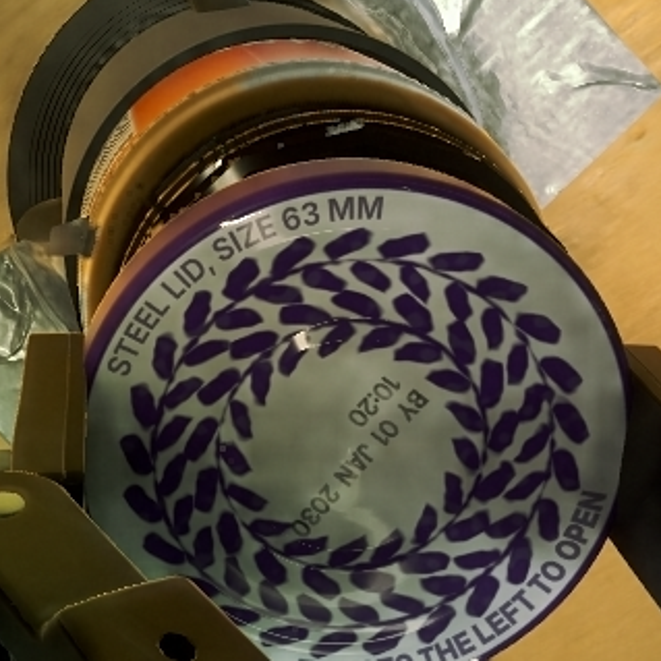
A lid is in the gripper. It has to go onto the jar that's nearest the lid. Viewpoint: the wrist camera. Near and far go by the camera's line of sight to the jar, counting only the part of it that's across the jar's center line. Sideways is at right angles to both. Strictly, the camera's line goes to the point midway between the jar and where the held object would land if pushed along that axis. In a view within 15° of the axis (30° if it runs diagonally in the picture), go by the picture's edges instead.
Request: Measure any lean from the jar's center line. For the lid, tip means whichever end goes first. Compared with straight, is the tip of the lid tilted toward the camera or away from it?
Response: The tip is tilted 4° toward the camera.
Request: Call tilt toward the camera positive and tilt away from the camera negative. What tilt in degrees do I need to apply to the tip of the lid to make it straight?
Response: -4°
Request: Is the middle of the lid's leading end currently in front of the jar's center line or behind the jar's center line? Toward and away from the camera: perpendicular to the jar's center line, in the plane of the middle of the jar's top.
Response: Behind
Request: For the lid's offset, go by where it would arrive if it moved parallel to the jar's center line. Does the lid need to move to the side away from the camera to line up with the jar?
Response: No
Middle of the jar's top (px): (352, 360)
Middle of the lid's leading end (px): (336, 416)
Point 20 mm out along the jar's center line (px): (386, 417)
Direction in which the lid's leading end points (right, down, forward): [-0.01, -0.23, 0.97]
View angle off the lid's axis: 27°
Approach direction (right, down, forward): [0.02, -0.17, 0.99]
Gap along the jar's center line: 6.4 mm
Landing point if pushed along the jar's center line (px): (327, 398)
